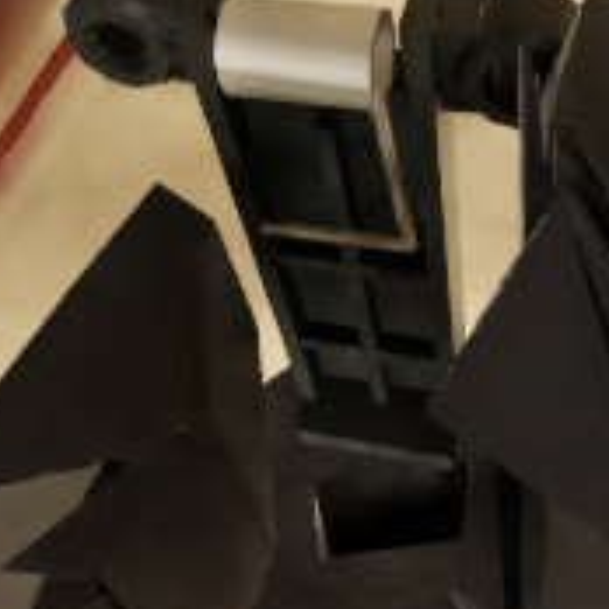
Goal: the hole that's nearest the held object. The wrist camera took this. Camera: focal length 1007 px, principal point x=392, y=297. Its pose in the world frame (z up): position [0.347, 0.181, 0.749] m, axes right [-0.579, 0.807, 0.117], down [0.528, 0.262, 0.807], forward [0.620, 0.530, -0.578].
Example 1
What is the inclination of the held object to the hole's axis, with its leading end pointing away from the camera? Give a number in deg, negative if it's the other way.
+1
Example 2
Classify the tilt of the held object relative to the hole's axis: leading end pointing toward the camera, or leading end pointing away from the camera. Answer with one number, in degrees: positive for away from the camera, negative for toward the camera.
+1
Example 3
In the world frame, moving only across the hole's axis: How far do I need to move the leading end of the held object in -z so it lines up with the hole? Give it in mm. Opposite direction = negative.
-3.4
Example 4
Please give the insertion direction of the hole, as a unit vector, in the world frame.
[0.80, 0.61, 0.00]
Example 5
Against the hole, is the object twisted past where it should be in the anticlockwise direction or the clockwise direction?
clockwise
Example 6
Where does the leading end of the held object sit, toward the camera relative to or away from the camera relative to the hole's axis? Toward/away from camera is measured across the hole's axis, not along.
away
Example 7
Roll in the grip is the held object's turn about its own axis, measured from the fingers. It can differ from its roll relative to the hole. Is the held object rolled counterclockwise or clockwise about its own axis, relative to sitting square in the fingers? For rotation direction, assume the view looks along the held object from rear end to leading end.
clockwise
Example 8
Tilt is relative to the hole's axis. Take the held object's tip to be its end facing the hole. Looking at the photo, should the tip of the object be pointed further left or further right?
It should be pointed further left.
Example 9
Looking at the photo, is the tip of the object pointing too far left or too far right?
It's pointing too far right.
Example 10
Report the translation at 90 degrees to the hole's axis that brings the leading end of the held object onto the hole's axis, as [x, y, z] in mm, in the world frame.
[-0.3, 0.4, 3.4]
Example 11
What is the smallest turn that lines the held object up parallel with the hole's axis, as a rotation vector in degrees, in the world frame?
[1, -1, -4]
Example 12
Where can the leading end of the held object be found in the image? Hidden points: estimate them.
x=385, y=422
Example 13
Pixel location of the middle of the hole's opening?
x=397, y=507
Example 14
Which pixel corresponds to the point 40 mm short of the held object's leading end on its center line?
x=321, y=123
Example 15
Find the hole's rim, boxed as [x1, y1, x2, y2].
[312, 459, 485, 558]
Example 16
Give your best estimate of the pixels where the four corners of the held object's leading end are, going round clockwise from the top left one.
x=319, y=378, x=469, y=403, x=455, y=470, x=299, y=441
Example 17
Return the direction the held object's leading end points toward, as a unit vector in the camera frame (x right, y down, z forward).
[0.09, 0.56, 0.82]
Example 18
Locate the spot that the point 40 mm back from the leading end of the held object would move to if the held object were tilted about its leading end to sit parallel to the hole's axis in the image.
x=363, y=110
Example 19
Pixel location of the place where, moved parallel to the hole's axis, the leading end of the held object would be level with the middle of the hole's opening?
x=388, y=477
